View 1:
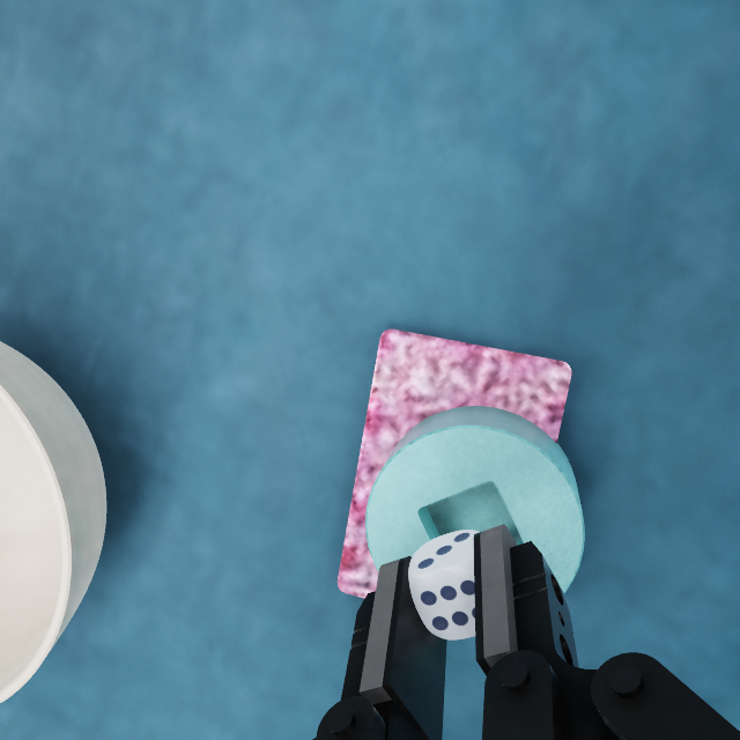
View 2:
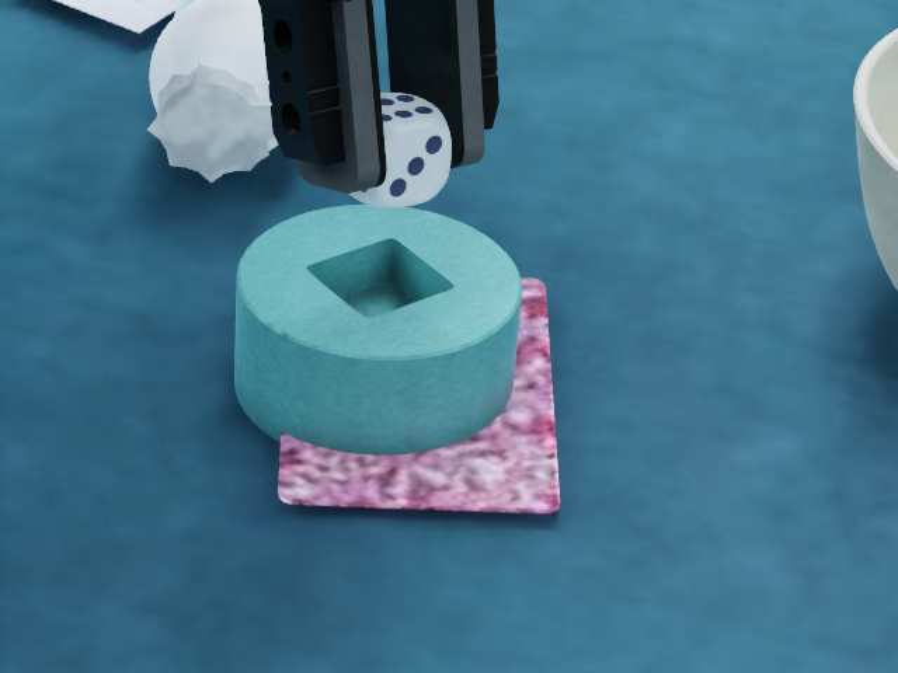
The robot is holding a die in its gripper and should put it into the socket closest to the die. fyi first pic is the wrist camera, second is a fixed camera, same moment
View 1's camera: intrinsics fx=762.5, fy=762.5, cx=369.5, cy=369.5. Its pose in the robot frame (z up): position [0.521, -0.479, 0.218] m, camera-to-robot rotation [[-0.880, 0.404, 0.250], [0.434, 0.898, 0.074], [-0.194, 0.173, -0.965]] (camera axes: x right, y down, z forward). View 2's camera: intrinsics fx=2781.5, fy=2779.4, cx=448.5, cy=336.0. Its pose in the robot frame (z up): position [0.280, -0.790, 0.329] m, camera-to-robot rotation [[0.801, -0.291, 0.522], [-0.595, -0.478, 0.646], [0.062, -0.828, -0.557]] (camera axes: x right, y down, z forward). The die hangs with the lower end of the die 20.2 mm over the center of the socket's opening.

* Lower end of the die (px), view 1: (462, 562)
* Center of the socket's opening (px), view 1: (471, 531)
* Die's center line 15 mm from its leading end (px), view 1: (456, 598)
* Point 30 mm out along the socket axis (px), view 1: (463, 582)
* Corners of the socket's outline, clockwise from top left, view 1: (415, 509), (493, 478), (529, 554), (451, 583)
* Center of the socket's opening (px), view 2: (379, 277)
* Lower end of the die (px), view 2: (389, 191)
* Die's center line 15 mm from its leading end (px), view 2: (392, 121)
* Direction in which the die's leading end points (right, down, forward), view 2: [-0.05, 0.88, 0.46]
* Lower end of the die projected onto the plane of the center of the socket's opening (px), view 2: (384, 277)
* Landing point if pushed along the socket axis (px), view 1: (468, 530)
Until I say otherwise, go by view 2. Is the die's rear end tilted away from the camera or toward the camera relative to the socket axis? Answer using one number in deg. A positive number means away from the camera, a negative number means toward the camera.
6.2
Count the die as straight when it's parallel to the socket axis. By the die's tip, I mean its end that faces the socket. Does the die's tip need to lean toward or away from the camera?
It needs to lean away from the camera.
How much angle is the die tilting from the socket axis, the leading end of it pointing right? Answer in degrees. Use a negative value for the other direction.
0.7
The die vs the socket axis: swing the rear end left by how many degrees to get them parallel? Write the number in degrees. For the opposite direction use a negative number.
-0.7
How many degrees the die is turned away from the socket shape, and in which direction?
3.2° clockwise
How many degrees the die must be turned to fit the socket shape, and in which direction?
3.2° counterclockwise
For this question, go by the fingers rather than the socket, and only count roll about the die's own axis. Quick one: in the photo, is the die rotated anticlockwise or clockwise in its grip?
It's rotated clockwise in its grip.
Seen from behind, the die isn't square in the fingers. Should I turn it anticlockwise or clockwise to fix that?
anticlockwise
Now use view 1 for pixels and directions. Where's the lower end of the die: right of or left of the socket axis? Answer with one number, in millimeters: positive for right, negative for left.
-1
